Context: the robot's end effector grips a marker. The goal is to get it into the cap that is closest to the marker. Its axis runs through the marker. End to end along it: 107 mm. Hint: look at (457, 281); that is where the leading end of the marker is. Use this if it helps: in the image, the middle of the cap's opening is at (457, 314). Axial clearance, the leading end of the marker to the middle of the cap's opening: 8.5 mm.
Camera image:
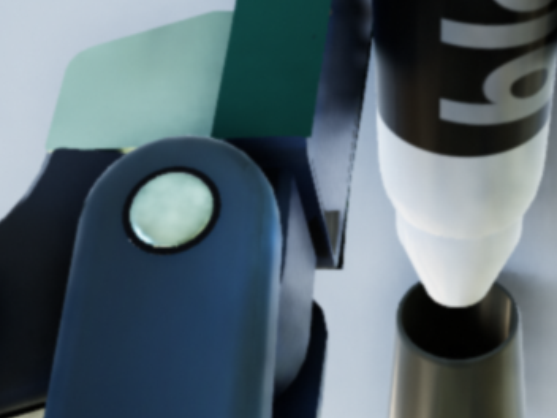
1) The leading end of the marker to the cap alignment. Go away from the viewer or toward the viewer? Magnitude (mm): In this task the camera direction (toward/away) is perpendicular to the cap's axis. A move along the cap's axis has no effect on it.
2.2 mm away
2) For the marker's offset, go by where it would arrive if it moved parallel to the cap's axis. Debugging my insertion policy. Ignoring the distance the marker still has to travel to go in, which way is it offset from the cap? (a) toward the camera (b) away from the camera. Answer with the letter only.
a
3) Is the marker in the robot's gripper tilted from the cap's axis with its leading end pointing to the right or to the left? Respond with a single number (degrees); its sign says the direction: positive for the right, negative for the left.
-1
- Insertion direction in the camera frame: [-0.02, 0.78, 0.62]
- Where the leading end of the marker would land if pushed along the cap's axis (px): (456, 328)
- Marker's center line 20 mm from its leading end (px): (461, 160)
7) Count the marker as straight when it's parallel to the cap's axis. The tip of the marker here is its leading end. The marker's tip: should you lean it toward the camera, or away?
toward
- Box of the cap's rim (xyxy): [400, 274, 514, 359]
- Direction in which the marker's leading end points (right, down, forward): [-0.04, 0.75, 0.66]
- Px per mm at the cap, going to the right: 7.8
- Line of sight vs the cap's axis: 42°
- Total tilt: 3°
